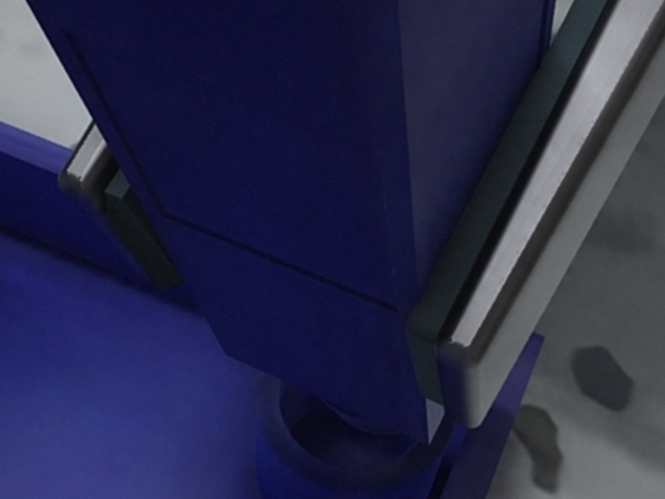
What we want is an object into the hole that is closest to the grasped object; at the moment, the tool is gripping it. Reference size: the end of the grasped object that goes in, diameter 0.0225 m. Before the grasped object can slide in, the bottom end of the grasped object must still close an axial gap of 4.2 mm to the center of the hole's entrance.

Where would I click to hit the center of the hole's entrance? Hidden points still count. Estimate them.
(356, 397)
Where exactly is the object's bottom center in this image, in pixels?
(387, 374)
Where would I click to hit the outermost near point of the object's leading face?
(376, 436)
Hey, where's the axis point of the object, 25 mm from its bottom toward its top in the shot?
(375, 306)
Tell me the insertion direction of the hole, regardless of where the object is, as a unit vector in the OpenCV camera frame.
[-0.10, 0.56, 0.82]
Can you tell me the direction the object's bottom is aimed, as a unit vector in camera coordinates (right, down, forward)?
[0.07, 0.43, 0.90]
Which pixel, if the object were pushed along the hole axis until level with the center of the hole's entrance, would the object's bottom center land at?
(384, 387)
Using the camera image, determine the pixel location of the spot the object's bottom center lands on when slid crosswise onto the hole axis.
(358, 384)
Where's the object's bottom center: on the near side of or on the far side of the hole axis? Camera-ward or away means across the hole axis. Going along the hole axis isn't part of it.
far side
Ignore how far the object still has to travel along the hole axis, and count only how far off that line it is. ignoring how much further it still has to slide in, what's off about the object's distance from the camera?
it's too far
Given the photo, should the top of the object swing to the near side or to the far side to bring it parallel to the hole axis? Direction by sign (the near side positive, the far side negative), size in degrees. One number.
-10
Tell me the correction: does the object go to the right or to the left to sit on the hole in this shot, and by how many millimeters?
To the left, 4.1 millimeters
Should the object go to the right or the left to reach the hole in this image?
The left
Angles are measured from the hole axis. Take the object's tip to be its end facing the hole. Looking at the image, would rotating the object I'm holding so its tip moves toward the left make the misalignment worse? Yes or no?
No
